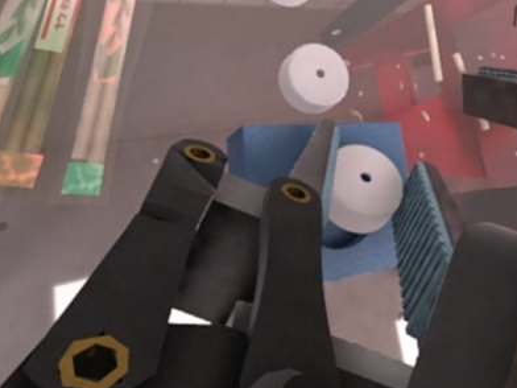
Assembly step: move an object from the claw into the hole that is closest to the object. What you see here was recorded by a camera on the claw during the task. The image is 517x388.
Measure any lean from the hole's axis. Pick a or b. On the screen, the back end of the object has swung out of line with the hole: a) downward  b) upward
b
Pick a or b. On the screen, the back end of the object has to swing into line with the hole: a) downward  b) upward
a
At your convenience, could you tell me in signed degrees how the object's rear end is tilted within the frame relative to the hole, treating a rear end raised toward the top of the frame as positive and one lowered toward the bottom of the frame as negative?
+25.4°
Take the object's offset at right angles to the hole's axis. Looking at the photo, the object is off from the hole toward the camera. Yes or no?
No
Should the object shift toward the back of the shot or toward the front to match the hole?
Toward the front
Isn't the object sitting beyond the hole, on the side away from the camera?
Yes
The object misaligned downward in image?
No
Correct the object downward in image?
Yes
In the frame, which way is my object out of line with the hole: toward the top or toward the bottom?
top
